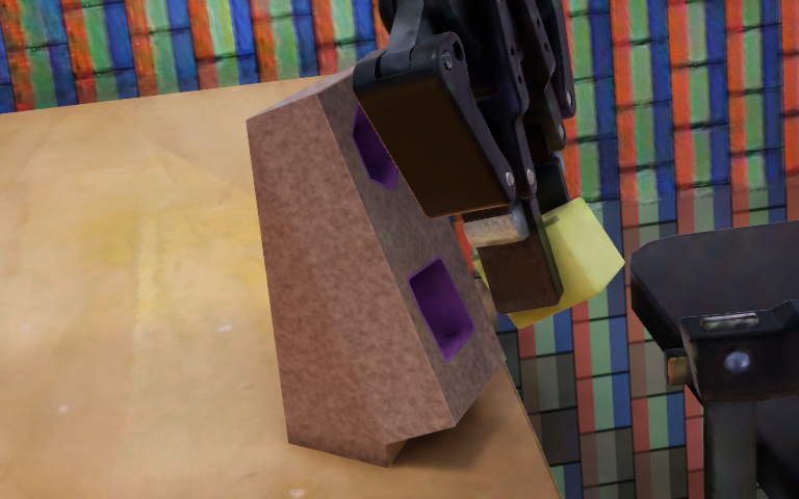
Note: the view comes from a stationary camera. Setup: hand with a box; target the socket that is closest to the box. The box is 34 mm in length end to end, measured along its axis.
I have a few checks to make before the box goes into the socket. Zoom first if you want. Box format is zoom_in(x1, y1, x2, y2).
zoom_in(320, 80, 640, 400)
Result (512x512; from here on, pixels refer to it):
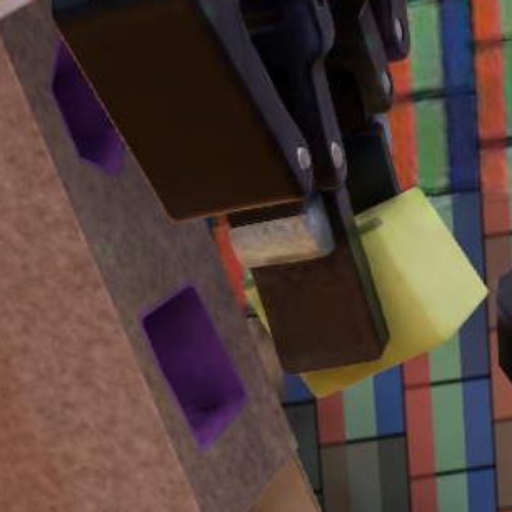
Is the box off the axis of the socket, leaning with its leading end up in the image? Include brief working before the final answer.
Leading end at [297, 320]
30 mm back along its center line: [418, 264]
If it were straight, that would be at [427, 280]
The difference has a component of 18.9 px up in the image
At about 4.91 px/mm, that's 18.9 / 4.91 = 3.8 mm
Its rear end leans asin(3.8 / 30) = 7° that way, so its leading end points down in the image
=> no
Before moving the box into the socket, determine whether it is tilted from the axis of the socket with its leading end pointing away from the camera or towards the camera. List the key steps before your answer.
Leading end at [297, 320]
30 mm back along its center line: [418, 264]
If it were straight, that would be at [427, 280]
The difference has a component of 2.9 px towards the camera
At about 1.65 px/mm, that's 2.9 / 1.65 = 1.8 mm
Its rear end leans asin(1.8 / 30) = 3° that way, so its leading end points away from the camera
=> away
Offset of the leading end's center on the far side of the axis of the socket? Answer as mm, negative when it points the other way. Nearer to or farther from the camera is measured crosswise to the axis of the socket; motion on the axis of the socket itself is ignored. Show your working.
Leading end at [297, 320], socket at [195, 360]
Gap along the axis ≈ 25.3 mm
Pushed straight in, it lands at [192, 352]
Its miss has a component of 0.4 px towards the camera
Scale that way ≈ 1.98 px/mm
Offset = 0.4 / 1.98 = 0.2 mm
=> -0.2
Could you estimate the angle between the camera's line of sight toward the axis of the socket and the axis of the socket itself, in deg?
65°
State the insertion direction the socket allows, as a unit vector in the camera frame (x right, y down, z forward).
[-0.86, 0.28, 0.44]
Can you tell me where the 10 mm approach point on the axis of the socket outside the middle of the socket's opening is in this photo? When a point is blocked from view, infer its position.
[236, 347]
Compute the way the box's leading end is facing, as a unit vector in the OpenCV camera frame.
[-0.79, 0.39, 0.48]
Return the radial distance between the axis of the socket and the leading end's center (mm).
1.8 mm
